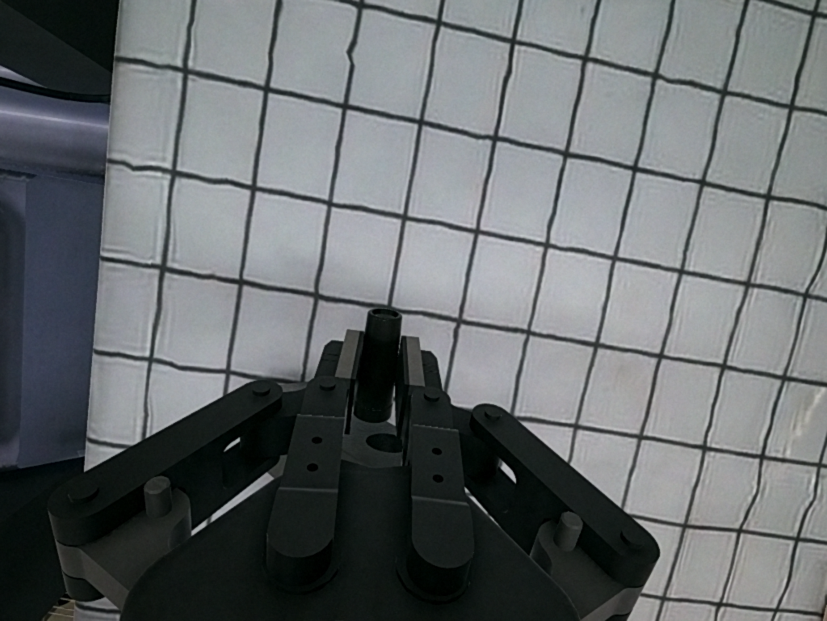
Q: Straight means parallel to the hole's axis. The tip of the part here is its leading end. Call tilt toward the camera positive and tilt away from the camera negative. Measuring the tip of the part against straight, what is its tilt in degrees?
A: -10°
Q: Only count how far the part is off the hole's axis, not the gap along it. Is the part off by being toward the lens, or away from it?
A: Away from the lens, 10.2 mm.
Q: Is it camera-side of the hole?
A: No.
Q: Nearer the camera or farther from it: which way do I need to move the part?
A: Nearer the camera.
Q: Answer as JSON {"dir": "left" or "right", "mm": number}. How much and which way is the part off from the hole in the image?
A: {"dir": "left", "mm": 8.1}
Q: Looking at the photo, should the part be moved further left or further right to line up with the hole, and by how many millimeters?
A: Further right, 8.1 mm
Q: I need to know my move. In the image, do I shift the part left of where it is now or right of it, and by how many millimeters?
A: Right of it, 8.1 mm
